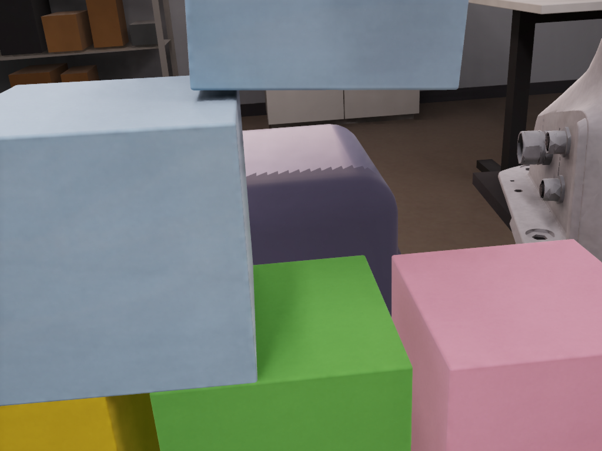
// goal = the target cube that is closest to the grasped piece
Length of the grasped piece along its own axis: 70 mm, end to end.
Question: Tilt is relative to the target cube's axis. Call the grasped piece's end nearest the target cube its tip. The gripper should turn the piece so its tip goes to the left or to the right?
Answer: So the tip goes to the right.
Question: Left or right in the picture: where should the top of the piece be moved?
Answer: Left
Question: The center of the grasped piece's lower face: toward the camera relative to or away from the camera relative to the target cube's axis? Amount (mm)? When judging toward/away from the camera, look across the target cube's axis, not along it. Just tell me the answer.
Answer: away, 24 mm
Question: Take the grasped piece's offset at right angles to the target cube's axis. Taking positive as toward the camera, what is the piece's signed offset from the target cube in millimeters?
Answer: -24 mm
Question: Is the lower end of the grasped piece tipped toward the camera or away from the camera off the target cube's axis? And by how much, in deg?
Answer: away, 1°
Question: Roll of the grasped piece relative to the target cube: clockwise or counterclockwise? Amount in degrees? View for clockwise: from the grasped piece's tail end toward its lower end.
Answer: clockwise, 2°
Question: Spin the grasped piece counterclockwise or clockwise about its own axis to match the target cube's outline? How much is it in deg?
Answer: counterclockwise, 2°
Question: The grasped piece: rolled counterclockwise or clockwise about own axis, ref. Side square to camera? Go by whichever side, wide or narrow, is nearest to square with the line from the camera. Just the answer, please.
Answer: counterclockwise
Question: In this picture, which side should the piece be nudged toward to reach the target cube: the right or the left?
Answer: It should be nudged toward the left.
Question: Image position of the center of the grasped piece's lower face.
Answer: (315, 67)
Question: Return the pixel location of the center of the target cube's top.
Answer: (321, 307)
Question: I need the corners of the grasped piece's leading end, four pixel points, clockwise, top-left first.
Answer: (210, 50), (402, 50), (459, 90), (190, 91)
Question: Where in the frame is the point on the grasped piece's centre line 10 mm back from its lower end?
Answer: (316, 33)
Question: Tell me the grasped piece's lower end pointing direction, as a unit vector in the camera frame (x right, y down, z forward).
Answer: [-0.01, 0.91, 0.41]
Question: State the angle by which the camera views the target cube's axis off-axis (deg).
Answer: 59°
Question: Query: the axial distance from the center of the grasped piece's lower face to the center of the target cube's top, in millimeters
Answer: 71 mm
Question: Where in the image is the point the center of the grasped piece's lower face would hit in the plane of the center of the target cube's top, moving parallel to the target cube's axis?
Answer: (324, 271)
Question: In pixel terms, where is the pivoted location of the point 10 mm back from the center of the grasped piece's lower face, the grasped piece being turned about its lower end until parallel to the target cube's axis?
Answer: (313, 33)
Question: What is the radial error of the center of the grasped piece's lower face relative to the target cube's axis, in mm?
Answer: 24 mm
